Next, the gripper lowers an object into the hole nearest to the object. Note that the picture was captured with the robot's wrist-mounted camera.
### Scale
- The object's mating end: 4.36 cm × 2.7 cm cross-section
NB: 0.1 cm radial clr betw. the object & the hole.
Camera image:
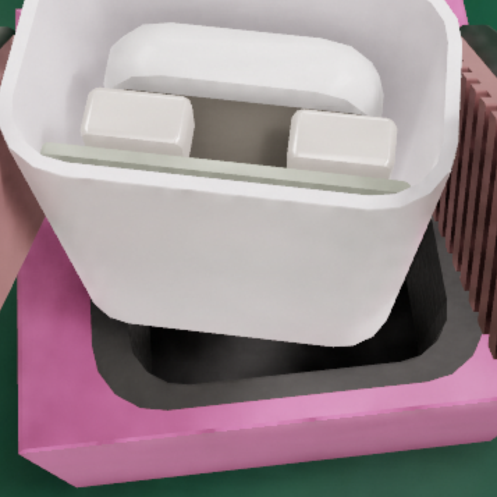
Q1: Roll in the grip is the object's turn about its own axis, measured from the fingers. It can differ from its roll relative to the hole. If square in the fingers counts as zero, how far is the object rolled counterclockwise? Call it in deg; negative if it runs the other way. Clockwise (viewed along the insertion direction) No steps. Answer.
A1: -7.8
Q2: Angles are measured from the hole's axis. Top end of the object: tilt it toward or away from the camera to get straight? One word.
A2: toward
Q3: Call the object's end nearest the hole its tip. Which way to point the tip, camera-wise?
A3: Away from the camera.
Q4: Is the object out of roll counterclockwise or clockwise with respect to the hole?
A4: Clockwise
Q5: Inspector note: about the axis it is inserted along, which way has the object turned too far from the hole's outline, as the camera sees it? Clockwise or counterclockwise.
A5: clockwise
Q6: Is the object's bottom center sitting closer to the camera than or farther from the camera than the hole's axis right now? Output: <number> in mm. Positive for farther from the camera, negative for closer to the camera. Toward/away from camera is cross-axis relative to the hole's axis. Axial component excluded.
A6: 3.2
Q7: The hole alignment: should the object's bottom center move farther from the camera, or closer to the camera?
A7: Closer
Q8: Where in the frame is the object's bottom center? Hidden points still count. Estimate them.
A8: (243, 252)
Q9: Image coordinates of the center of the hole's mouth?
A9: (283, 275)
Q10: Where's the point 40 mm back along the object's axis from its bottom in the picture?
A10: (236, 99)
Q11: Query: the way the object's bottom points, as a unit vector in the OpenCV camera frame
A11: [-0.02, 0.39, 0.92]
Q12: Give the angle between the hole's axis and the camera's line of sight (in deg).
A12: 20.0 degrees
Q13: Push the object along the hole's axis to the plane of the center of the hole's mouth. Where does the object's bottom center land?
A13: (244, 256)
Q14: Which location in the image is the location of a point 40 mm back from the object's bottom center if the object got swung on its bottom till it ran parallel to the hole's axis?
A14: (230, 109)
